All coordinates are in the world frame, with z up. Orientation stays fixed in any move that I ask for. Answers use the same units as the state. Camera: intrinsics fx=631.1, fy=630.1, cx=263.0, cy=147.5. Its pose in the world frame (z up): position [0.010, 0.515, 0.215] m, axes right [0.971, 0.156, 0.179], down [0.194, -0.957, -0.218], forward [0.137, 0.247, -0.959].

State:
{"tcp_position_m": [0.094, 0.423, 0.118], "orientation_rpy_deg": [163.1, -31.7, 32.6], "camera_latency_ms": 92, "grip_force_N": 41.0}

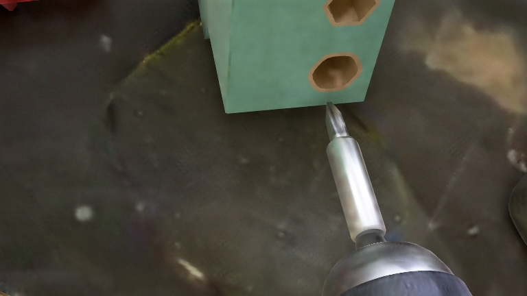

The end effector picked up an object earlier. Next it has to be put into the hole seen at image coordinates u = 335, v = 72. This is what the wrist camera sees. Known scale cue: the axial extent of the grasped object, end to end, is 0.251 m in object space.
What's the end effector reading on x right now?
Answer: 0.094
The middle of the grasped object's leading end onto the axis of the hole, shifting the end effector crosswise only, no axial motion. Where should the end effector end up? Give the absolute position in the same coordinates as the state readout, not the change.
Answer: [0.093, 0.428, 0.128]
